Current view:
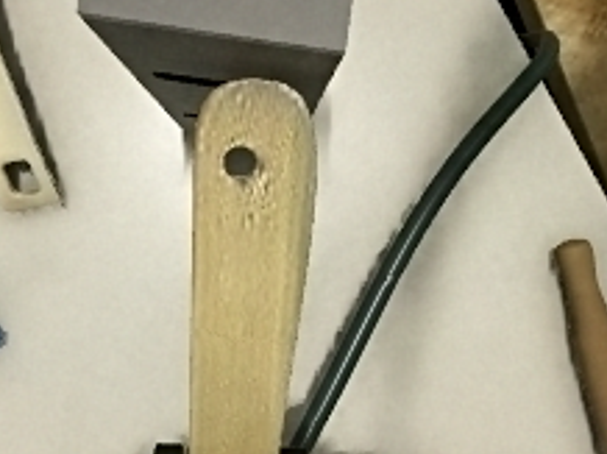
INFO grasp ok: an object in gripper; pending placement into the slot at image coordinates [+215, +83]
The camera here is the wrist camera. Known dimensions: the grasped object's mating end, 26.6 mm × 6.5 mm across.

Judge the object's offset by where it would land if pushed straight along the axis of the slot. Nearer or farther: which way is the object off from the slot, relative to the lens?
Nearer
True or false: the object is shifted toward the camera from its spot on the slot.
True
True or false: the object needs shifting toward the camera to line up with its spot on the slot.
False
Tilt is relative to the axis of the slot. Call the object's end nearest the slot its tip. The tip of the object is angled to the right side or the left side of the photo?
It is angled to the left side.
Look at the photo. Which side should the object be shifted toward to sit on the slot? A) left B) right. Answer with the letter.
A
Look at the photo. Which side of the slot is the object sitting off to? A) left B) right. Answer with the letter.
B
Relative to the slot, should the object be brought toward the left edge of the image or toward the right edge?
It should be brought toward the left edge.
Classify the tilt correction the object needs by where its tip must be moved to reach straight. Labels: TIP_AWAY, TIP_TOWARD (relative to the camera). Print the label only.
TIP_AWAY
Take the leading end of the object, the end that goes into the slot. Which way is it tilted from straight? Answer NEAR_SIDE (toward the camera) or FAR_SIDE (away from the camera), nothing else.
NEAR_SIDE
